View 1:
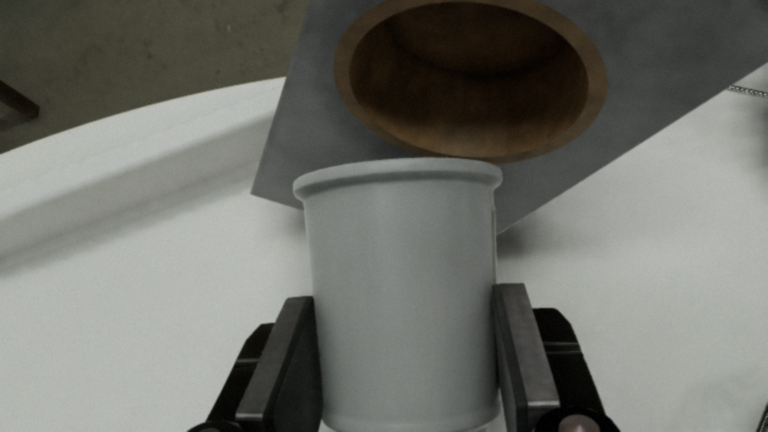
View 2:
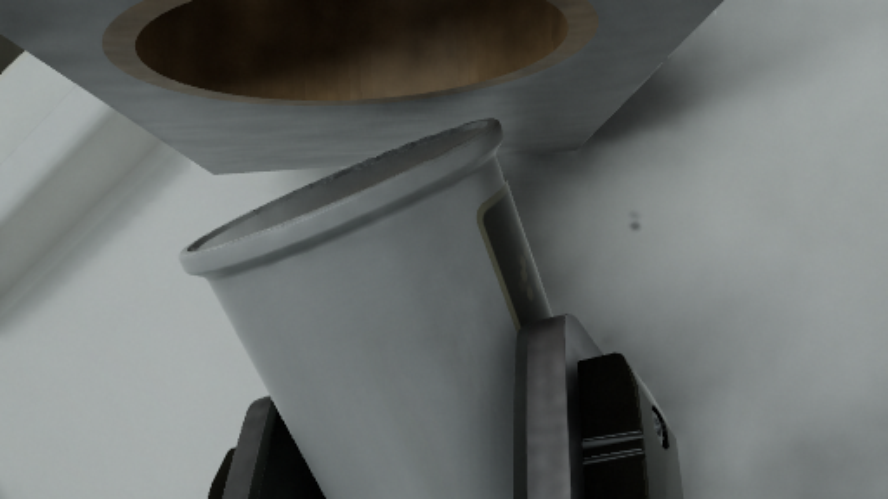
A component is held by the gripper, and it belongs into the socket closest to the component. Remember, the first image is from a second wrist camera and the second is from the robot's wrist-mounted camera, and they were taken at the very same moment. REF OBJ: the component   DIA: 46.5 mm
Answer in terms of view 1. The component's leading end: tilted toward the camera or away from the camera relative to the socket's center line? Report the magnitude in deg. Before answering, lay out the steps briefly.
If it were straight, the component would be seen about 61° from end-on
It's seen about 80° from end-on
Its back end leans 80 - 61 = 19° away from the camera, so its leading end points toward the camera
So: Toward, 19°
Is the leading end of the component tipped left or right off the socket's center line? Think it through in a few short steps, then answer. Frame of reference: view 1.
Leading end at (396, 179)
50 mm back along its center line: (411, 406)
If it were straight, that would be at (352, 407)
The difference has a component of 57.6 px right
At about 4.94 px/mm, that's 57.6 / 4.94 = 11.7 mm
Its back end leans asin(11.7 / 50) = 14° that way, so its leading end points left
So: Left
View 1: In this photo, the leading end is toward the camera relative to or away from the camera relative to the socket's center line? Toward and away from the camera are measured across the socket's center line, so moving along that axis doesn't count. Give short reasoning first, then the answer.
View 1: leading end at (396, 179), socket at (464, 93)
View 2: leading end at (338, 183), socket at (356, 50)
Let g be the gap along the axis, d the offset away from view 1's camera, and s the offset to the right in view 1
s ≈ -11.0 mm
In view 1 it looks 20.5 mm out along the axis: 0.78 g + 0.62 d + 0.04 s = 20.5
In view 2 it looks 17.4 mm out along the axis: 0.96 g + 0.26 d - 0.1 s = 17.4
Solving: g = 11.9 mm, d = 18.8 mm
So: Away
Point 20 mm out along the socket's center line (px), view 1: (451, 177)
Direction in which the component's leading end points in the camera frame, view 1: [-0.06, -0.99, 0.11]
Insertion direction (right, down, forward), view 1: [0.18, -0.89, 0.42]
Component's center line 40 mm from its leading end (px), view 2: (450, 438)
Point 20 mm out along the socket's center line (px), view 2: (368, 225)
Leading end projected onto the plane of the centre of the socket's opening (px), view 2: (332, 96)
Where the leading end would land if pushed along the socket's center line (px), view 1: (405, 135)
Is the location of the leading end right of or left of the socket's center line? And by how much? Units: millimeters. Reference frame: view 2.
Left, 3.3 mm
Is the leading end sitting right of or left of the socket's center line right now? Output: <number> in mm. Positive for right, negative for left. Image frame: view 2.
-3.3
